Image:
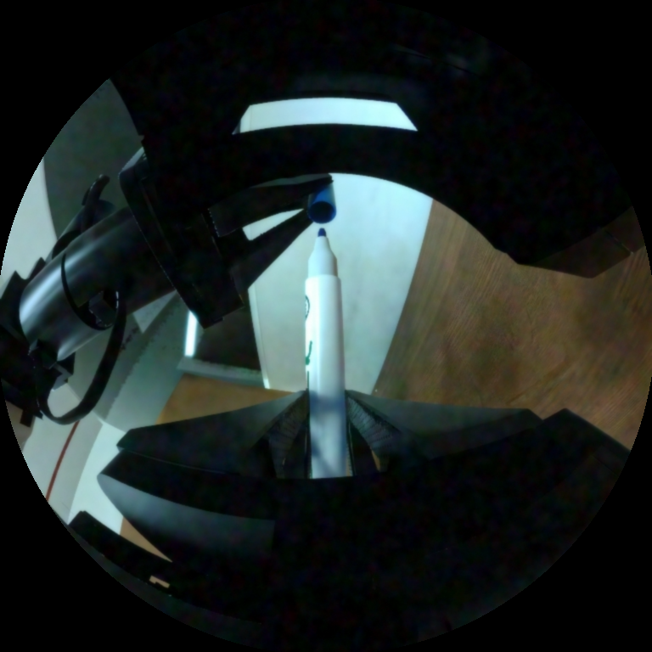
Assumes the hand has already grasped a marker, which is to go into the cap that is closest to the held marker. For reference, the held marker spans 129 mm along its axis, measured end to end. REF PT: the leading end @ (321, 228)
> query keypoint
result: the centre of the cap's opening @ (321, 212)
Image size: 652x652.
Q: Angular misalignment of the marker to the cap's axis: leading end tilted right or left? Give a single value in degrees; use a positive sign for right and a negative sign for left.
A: -1
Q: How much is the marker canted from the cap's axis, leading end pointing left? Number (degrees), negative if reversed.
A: 1
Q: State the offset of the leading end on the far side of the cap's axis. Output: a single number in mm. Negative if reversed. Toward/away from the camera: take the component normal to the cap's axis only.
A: 1
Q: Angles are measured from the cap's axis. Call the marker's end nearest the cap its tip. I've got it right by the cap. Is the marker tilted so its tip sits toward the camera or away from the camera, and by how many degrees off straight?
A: Tip toward the camera, 22°
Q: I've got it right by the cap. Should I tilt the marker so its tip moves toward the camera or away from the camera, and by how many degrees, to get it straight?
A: Tip away from the camera, 22°
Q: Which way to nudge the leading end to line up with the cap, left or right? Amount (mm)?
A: 0 mm
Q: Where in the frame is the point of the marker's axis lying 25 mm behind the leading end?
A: (323, 275)
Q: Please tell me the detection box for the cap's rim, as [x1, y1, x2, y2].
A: [308, 201, 334, 222]
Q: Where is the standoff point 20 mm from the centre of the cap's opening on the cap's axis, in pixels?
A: (321, 233)
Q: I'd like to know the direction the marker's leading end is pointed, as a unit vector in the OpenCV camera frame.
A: [-0.03, -0.99, 0.16]
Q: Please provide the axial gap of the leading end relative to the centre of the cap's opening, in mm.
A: 15
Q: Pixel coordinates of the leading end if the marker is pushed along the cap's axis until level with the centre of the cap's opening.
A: (322, 213)
